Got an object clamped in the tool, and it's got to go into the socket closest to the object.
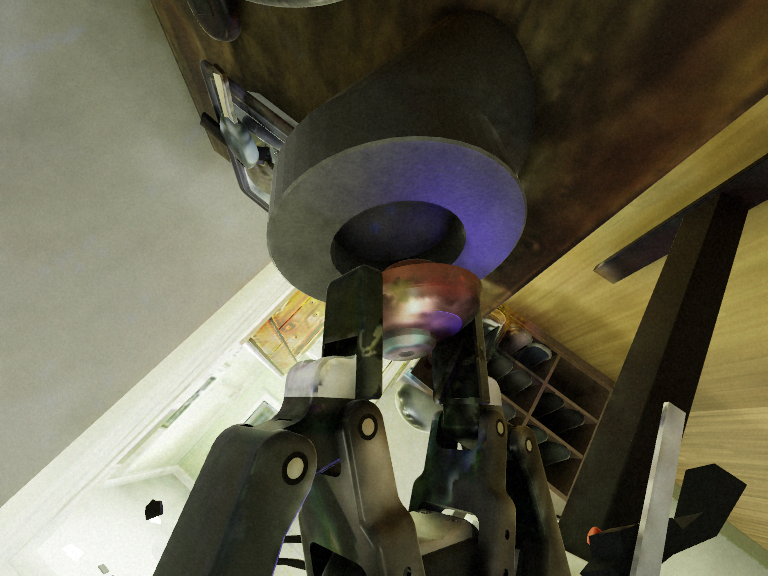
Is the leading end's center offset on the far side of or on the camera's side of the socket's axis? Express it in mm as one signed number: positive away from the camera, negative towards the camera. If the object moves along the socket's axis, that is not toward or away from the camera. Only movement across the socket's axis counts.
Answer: +2.8

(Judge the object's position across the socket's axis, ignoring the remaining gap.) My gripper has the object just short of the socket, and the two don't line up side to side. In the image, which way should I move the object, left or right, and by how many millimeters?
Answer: Left, 3.0 mm

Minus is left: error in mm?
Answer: 3.0 mm

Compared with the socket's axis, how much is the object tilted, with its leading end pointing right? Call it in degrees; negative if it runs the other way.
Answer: +1
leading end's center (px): (410, 276)
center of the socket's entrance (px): (398, 251)
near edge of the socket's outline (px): (389, 202)
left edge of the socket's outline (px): (332, 263)
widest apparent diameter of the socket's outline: 137 px
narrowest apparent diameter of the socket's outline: 84 px
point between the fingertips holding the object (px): (412, 289)
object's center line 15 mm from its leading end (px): (416, 311)
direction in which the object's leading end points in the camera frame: [-0.09, -0.85, 0.52]
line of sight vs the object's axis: 58°
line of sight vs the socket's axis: 53°
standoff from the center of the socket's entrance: 10.4 mm
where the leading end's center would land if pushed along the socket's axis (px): (406, 254)
